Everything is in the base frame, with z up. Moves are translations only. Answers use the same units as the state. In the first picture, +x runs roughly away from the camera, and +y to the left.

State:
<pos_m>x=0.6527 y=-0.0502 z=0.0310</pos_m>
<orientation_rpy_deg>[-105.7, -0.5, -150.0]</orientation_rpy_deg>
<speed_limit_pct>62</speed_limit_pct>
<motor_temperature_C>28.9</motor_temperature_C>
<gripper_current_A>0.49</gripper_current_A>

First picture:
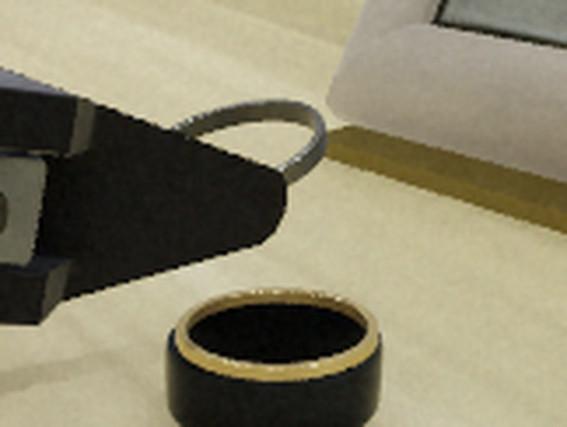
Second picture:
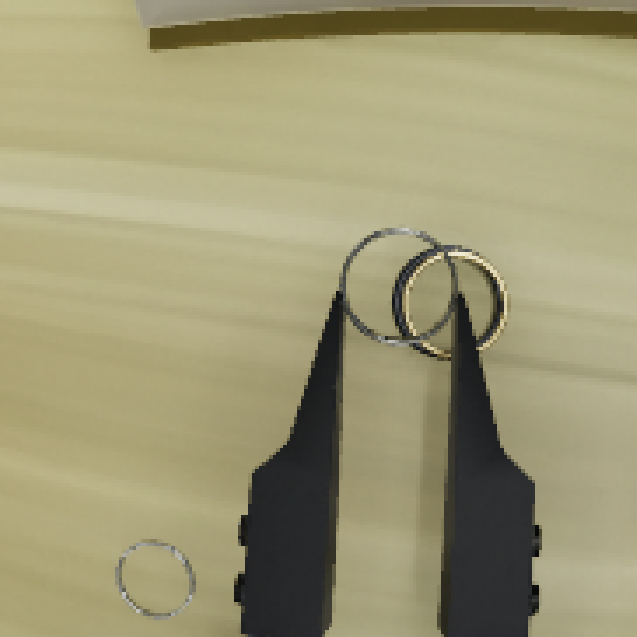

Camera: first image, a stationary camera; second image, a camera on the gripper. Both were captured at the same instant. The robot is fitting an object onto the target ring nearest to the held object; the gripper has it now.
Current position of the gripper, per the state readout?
x=0.6527 y=-0.0502 z=0.0310
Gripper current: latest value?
0.49 A
